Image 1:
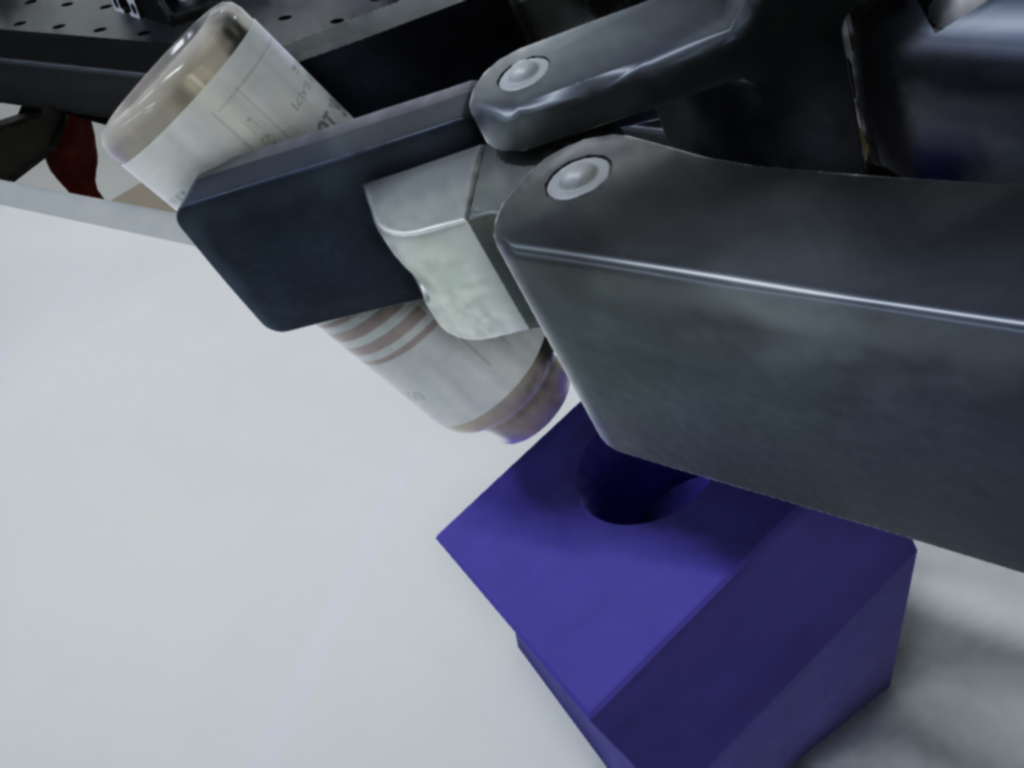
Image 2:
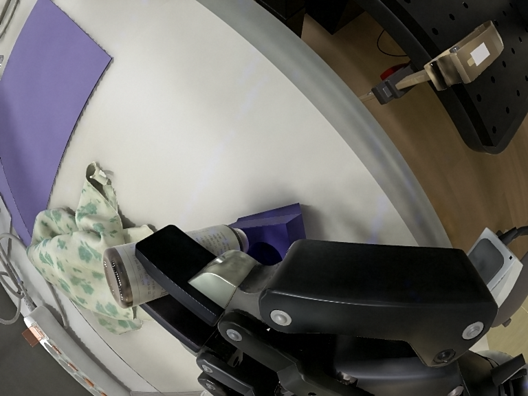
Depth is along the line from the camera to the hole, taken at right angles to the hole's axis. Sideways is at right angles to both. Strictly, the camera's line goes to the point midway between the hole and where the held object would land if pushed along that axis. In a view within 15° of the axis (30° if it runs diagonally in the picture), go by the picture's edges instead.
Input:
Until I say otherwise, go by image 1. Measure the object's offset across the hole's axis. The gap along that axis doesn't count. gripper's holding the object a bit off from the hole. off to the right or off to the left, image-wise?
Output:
to the left

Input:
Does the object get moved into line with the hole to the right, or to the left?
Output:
right

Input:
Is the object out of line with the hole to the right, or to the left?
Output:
left

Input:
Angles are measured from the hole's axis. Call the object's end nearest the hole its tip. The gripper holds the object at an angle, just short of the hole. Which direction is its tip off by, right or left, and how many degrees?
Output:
Right, 9 degrees

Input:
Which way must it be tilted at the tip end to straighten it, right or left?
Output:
left

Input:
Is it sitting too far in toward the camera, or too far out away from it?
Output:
Too far out away from it

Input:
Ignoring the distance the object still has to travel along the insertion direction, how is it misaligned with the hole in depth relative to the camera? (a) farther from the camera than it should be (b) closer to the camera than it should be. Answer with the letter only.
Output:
a

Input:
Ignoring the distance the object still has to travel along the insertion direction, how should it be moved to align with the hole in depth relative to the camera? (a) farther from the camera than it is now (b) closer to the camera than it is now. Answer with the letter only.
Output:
b
